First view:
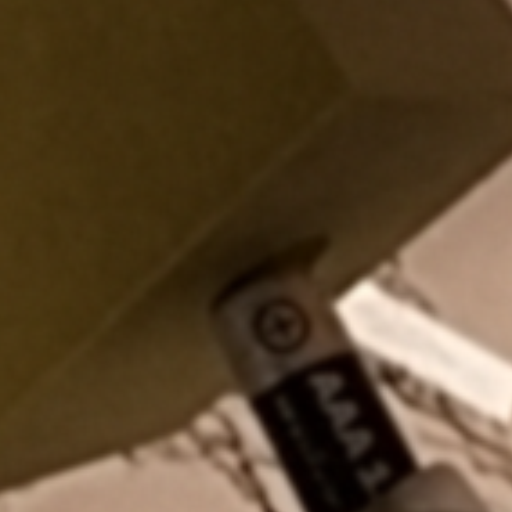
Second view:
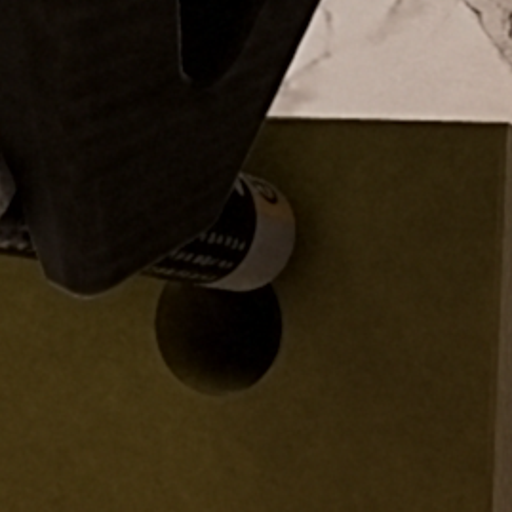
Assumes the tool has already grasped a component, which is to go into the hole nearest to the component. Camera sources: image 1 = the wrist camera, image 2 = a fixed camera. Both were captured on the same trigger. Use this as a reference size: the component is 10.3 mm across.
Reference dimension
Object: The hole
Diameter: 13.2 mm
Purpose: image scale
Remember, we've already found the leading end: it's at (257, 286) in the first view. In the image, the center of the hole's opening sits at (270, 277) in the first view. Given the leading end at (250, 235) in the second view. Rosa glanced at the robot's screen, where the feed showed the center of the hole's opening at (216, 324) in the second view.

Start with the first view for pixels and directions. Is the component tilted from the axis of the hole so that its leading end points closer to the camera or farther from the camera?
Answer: Farther
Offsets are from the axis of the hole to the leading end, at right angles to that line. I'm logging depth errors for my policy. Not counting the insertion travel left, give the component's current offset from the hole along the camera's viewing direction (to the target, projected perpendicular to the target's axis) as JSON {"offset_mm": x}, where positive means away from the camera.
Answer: {"offset_mm": -9.3}
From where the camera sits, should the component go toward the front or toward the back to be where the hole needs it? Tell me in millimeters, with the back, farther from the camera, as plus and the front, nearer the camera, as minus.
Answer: +9.3 mm
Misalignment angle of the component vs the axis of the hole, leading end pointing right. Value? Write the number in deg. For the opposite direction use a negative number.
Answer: 6
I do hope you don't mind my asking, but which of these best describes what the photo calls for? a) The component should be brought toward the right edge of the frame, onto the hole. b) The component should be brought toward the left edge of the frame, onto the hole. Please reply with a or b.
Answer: a
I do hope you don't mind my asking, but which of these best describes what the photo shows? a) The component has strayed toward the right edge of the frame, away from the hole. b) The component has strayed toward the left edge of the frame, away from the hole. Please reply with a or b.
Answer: b
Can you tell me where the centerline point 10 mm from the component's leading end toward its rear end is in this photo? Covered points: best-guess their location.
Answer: (310, 390)
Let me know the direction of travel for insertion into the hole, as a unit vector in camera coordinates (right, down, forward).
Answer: [-0.56, -0.79, 0.24]
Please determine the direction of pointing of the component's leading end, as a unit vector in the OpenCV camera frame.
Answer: [-0.48, -0.82, 0.32]
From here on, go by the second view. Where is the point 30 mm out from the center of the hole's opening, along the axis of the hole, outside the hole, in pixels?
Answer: (29, 352)
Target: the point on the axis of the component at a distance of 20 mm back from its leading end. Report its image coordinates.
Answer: (132, 205)
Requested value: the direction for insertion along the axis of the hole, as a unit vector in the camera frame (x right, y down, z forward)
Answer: [0.36, 0.12, 0.92]
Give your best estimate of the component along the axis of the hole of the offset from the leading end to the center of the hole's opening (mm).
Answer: 2.4
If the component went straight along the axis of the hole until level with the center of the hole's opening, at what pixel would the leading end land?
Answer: (260, 235)
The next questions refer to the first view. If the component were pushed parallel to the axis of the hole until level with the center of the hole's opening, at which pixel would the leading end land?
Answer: (243, 262)
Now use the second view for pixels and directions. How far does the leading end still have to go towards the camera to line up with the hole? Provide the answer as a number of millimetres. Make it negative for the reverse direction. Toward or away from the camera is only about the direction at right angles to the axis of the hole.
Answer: -5.0
